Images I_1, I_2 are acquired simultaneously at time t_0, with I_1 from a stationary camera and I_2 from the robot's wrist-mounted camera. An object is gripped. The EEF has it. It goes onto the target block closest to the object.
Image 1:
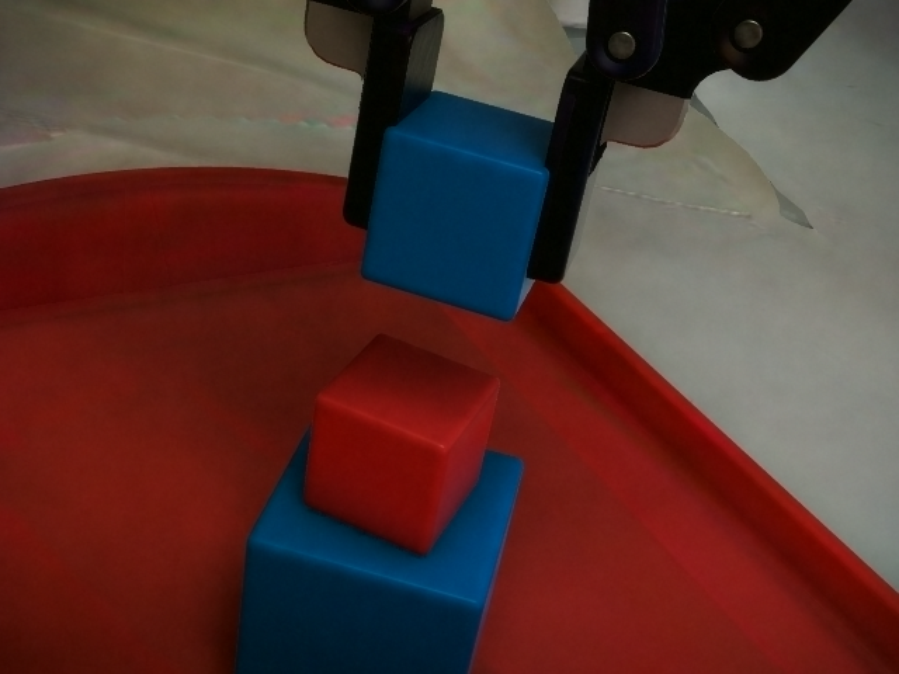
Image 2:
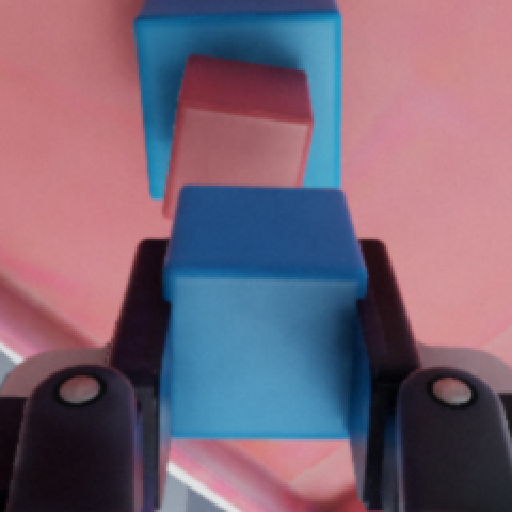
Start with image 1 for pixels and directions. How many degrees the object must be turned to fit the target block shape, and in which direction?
7° clockwise
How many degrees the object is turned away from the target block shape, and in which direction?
7° counterclockwise
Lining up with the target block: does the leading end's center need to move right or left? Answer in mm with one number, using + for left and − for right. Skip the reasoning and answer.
4
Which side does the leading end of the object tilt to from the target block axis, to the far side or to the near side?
Near side
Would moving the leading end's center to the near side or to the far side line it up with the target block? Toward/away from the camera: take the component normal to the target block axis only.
Far side
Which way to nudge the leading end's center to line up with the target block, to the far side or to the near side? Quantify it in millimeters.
Far side, 2 mm
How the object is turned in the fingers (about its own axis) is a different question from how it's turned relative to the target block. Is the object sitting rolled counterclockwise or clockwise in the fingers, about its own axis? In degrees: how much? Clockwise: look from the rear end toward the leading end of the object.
Clockwise, 1°
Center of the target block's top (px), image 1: (411, 385)
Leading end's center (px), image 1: (454, 273)
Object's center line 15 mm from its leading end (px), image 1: (470, 200)
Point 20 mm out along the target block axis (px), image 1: (425, 302)
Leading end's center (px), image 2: (259, 257)
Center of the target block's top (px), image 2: (236, 171)
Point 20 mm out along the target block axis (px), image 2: (234, 223)
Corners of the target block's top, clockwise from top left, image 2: (177, 100), (316, 120), (291, 238), (160, 221)
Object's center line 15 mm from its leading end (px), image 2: (260, 304)
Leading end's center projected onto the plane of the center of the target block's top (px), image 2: (259, 178)
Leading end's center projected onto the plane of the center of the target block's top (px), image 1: (431, 396)
